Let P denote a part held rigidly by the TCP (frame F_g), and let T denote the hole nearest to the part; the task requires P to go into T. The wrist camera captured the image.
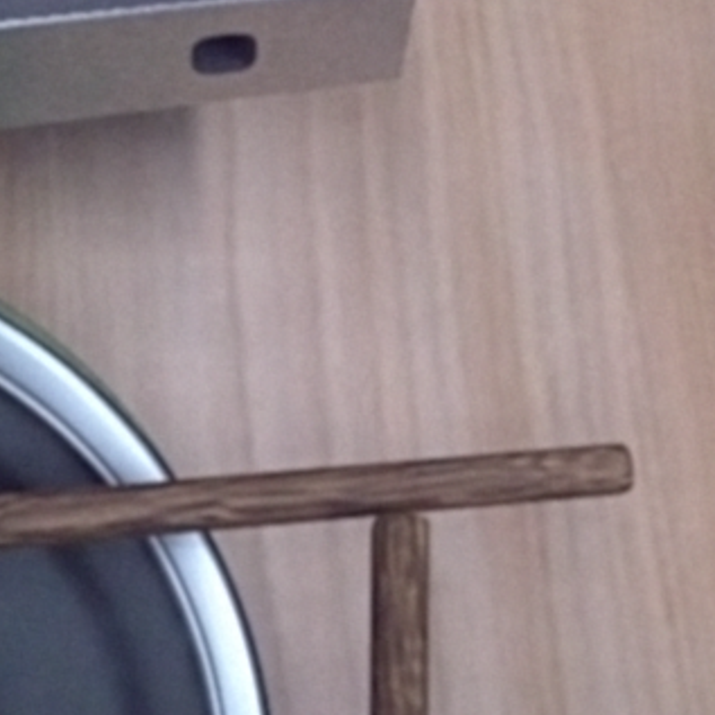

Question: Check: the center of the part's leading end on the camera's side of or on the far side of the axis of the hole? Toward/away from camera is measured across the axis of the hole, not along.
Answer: far side

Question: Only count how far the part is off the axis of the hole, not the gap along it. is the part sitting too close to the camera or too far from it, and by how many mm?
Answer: too far from the camera, 9.9 mm

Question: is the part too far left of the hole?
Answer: no

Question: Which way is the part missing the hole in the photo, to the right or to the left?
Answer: It's missing it to the right.

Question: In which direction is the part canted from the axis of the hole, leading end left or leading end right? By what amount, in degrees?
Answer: right, 14°

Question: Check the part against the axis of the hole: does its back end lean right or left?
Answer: left

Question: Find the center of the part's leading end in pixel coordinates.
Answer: [400, 520]

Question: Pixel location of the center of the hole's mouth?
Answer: [224, 54]

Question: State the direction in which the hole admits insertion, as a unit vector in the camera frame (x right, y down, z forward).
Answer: [-0.26, -0.87, 0.42]

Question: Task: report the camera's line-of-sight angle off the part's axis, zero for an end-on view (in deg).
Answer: 72°

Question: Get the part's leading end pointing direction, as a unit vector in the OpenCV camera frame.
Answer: [-0.03, -0.89, 0.45]

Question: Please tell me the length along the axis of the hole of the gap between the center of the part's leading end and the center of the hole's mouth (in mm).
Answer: 68.9 mm

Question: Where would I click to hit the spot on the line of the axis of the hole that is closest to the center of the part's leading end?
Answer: [327, 513]

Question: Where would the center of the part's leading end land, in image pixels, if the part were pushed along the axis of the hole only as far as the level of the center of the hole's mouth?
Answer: [292, 81]

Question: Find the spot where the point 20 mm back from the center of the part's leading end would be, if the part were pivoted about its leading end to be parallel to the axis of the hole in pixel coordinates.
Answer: [437, 673]
